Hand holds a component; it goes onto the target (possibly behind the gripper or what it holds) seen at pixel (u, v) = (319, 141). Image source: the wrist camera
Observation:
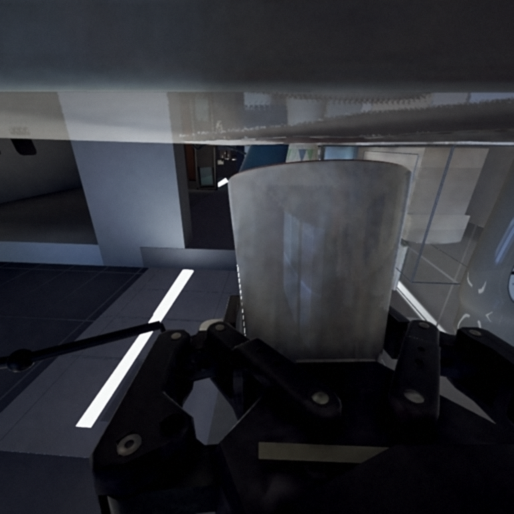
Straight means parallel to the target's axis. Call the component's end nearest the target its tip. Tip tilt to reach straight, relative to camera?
15° toward the camera.
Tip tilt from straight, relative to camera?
15° away from the camera.
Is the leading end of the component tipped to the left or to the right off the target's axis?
Left
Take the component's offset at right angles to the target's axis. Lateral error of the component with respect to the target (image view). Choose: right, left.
Left
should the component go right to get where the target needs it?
yes
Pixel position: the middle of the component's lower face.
(312, 179)
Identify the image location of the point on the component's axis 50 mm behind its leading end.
(311, 273)
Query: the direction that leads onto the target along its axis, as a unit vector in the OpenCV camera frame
[0.01, -0.91, -0.41]
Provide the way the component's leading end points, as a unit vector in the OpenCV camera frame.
[-0.01, -0.99, -0.15]
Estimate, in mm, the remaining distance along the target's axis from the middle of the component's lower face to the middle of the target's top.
17.8 mm
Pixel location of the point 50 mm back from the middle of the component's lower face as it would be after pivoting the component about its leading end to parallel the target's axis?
(304, 265)
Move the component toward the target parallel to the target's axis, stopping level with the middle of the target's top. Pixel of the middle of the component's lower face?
(316, 141)
